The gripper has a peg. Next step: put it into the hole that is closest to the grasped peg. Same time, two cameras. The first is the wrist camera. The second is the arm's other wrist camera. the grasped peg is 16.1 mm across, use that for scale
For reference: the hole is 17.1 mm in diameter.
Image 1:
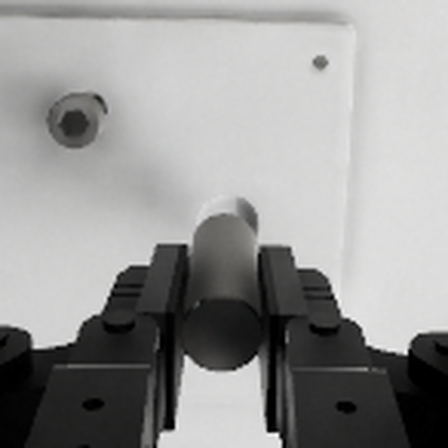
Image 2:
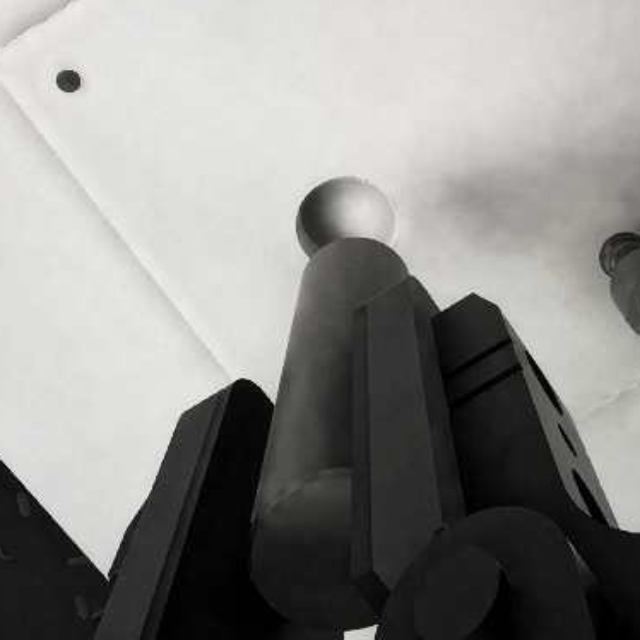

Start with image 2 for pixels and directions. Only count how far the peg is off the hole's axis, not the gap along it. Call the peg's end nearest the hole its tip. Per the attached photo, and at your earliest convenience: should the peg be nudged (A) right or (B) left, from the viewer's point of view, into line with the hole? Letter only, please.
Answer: B
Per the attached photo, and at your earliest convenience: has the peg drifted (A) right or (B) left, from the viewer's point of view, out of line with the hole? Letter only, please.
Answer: A
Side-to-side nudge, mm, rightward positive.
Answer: -1.8 mm
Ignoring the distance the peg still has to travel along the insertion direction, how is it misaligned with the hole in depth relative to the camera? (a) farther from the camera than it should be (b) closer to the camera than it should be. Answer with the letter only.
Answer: a
